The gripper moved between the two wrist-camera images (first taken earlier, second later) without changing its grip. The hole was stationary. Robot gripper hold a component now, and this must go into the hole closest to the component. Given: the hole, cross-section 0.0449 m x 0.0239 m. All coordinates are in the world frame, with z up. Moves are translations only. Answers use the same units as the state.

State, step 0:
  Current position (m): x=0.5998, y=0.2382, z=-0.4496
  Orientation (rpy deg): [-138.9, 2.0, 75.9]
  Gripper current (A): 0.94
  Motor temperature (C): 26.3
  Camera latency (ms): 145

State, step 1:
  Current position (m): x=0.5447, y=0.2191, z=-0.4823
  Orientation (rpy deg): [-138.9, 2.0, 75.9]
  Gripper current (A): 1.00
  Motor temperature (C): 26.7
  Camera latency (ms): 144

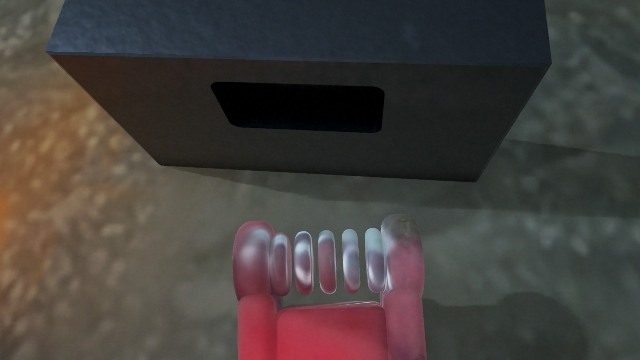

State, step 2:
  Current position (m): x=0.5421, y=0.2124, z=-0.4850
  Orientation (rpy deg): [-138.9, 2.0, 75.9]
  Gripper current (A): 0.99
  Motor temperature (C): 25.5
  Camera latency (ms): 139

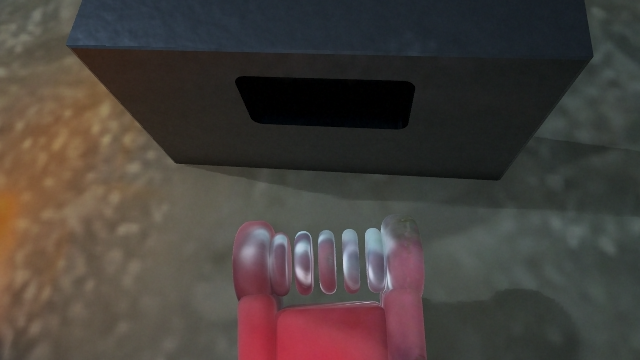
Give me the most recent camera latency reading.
139 ms
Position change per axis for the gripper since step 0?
x=-0.0577, y=-0.0258, z=-0.0354
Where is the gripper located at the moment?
x=0.5421, y=0.2124, z=-0.4850
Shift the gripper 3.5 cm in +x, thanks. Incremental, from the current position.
x=0.0350, y=0.0000, z=0.0000
